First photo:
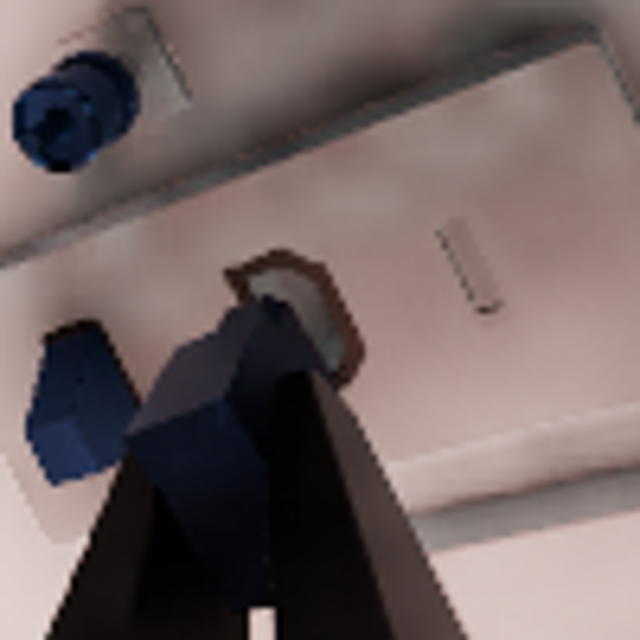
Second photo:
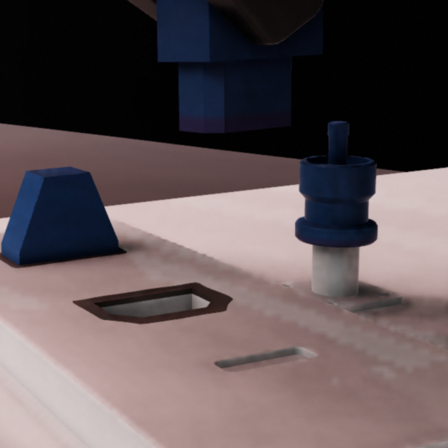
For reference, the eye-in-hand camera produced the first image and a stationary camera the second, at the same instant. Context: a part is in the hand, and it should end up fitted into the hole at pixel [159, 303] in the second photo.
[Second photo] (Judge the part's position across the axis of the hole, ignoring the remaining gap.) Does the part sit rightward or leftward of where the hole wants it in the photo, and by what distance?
Rightward, 12 mm

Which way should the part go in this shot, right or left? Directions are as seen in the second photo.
It should go left.

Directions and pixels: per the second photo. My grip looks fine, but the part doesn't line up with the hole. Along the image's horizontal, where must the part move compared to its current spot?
To the left of it.

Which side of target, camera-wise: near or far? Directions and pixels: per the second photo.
Near.

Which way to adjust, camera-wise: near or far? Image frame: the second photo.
Far.
